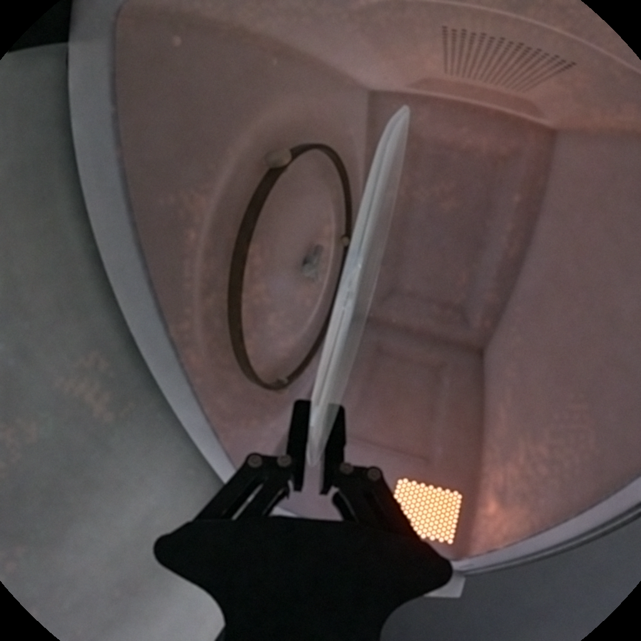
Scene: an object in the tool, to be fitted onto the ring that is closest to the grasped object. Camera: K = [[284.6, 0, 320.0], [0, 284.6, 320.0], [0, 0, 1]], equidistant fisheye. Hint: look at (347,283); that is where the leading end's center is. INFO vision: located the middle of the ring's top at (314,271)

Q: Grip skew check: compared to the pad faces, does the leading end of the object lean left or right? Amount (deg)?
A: Left, 80°
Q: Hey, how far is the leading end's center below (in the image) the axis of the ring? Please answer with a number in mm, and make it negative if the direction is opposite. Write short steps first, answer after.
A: Leading end at (347,283), ring at (314,271)
Gap along the axis ≈ 25.9 mm
Pushed straight on, it lands at (313,275)
Its miss has a component of 4.1 px toward the bottom of the picture
Scale that way ≈ 1.37 px/mm
Offset = 4.1 / 1.37 = 3.0 mm
Answer: 3.0
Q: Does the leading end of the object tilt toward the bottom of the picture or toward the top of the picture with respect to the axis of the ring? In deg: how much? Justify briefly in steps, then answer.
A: Leading end at (347,283)
10 mm back along its center line: (361,286)
If it were straight, that would be at (361,286)
The difference has a component of 0.4 px toward the bottom of the picture
At about 1.43 px/mm, that's 0.4 / 1.43 = 0.3 mm
Its tail end leans asin(0.3 / 10) = 2° that way, so its leading end points toward the top of the picture
Answer: Up, 2°
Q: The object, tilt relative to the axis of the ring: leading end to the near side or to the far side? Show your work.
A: If it were straight, the object would be seen about 76° from end-on
It's seen about 89° from end-on
Its tail end leans 89 - 76 = 13° to the far side, so its leading end points to the near side
Answer: Near side
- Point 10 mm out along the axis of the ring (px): (327,274)
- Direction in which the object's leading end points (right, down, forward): [-0.96, -0.26, 0.08]
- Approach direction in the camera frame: [-0.92, -0.26, 0.30]
